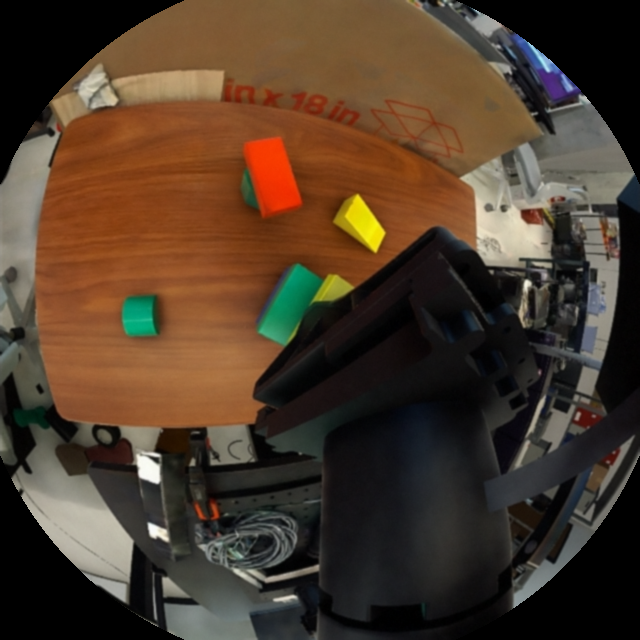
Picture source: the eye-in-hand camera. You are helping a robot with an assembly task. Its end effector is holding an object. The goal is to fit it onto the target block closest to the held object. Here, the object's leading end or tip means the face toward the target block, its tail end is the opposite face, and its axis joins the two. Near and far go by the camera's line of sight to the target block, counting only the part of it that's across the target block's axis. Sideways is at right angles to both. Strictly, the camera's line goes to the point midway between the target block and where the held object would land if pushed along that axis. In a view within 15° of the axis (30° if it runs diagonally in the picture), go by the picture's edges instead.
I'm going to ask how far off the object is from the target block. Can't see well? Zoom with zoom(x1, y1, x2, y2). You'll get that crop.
zoom(190, 220, 400, 430)
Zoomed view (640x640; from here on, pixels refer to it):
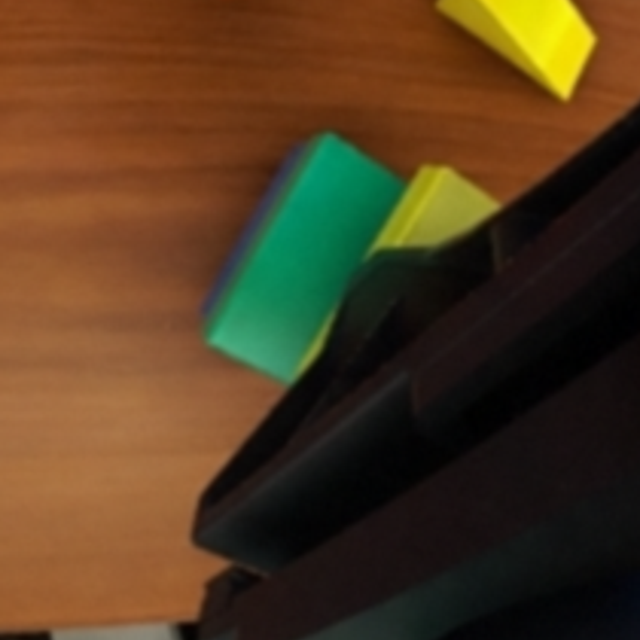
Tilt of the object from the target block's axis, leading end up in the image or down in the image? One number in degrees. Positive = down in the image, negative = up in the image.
-3
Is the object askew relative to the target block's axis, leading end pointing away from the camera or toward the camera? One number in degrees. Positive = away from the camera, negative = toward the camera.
1
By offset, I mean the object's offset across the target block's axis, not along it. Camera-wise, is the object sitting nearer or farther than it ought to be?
farther
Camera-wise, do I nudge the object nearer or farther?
nearer
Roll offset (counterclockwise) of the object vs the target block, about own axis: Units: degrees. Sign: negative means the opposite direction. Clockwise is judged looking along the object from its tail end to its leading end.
-1
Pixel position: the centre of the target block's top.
x=313, y=263
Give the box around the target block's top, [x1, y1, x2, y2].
[204, 129, 417, 393]
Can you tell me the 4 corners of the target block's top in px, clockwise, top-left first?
x=327, y=129, x=417, y=188, x=301, y=393, x=204, y=344
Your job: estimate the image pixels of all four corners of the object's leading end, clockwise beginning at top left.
x=421, y=163, x=509, y=226, x=385, y=428, x=290, y=379
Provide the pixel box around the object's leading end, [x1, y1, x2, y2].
[290, 163, 509, 428]
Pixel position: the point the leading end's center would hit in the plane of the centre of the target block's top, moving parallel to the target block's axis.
x=385, y=292
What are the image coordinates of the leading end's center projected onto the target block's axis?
x=327, y=269
